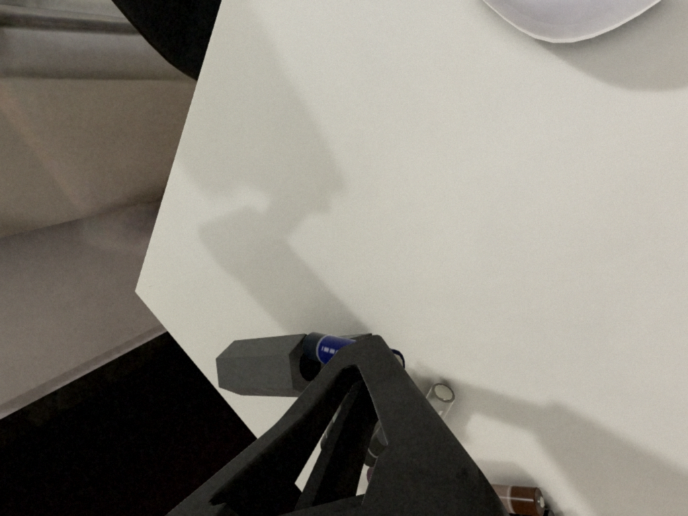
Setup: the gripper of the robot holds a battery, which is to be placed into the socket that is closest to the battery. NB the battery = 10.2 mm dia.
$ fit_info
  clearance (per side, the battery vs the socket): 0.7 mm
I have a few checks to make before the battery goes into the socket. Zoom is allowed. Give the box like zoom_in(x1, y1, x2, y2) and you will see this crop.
zoom_in(270, 280, 380, 390)
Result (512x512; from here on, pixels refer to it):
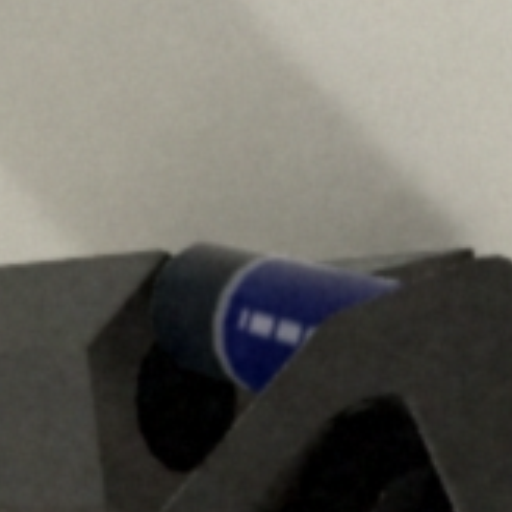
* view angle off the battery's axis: 33.3°
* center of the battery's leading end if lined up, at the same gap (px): [215, 397]
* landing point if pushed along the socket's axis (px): [169, 304]
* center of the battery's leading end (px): [197, 302]
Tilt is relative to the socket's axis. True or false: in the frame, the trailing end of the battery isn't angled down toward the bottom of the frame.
False
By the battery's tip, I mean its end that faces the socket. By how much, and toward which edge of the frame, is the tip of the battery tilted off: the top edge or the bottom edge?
11.0° toward the top edge
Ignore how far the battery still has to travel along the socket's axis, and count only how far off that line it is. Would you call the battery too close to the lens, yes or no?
Yes
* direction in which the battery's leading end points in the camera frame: [-0.59, 0.02, 0.81]
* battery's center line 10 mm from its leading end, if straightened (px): [290, 295]
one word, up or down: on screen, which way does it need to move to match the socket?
down
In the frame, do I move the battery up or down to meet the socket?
down
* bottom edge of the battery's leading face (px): [192, 368]
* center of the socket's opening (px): [187, 398]
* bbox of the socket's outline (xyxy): [135, 324, 236, 473]
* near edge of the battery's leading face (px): [141, 301]
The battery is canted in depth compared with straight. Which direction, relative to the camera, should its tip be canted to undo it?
Toward the camera
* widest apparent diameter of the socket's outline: 149 px
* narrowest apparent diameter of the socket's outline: 100 px
